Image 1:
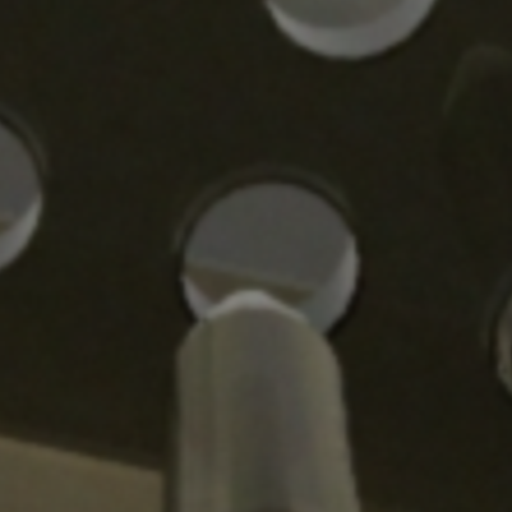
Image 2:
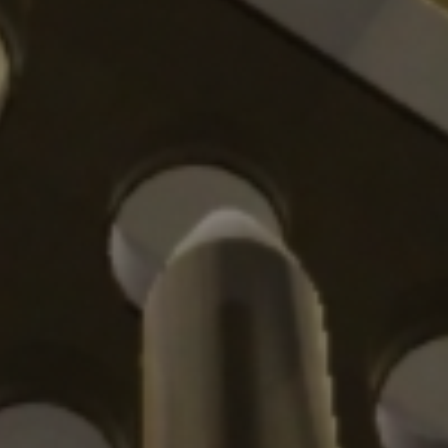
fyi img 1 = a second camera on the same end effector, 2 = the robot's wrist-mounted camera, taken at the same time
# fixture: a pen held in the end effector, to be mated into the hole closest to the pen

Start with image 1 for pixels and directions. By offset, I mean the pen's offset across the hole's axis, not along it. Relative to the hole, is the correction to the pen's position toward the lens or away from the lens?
Toward the lens

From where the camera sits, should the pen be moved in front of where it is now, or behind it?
in front

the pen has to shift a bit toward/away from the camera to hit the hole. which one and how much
toward, 2.1 mm

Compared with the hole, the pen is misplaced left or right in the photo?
Left

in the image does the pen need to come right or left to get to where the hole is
right

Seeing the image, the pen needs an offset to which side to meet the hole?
The right
